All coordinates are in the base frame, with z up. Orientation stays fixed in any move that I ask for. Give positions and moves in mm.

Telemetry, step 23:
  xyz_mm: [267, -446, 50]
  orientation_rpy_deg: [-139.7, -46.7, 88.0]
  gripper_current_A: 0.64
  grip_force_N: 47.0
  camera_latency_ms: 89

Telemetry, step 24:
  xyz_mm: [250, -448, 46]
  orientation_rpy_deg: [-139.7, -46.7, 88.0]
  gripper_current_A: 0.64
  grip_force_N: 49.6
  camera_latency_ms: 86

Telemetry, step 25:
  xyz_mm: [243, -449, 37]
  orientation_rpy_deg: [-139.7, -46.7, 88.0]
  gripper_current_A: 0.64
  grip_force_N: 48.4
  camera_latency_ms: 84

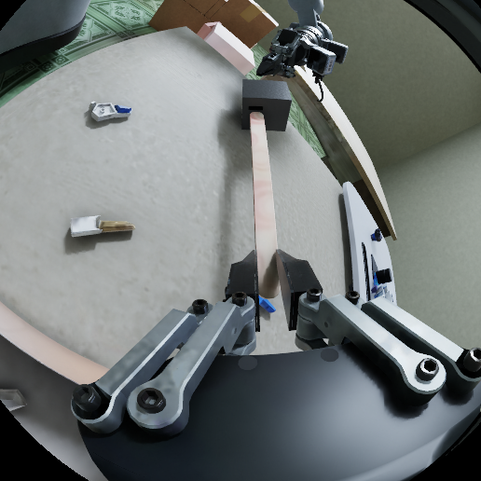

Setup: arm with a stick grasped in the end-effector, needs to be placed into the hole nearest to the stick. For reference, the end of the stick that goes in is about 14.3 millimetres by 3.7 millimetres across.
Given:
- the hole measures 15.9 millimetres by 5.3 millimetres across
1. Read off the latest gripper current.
0.64 A
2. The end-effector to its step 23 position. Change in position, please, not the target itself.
[24, 3, 13]
